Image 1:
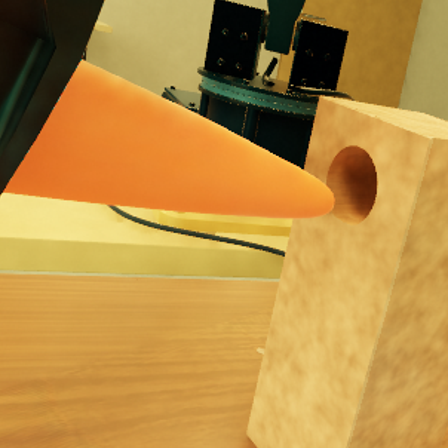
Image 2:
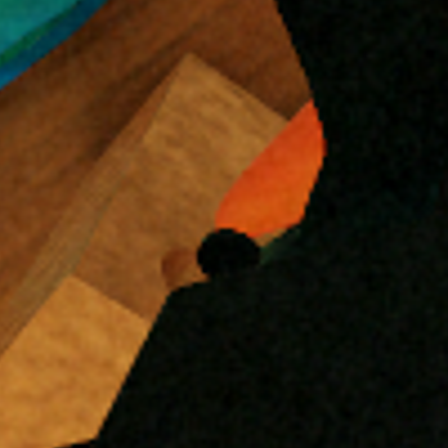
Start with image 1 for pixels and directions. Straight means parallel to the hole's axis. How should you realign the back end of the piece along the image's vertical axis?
Tilt it down
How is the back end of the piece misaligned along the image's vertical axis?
Tilted up
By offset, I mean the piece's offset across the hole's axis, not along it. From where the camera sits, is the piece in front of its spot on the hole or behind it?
in front
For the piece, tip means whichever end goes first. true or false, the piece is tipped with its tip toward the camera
true
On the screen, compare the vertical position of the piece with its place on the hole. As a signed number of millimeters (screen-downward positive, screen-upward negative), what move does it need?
-4.4 mm
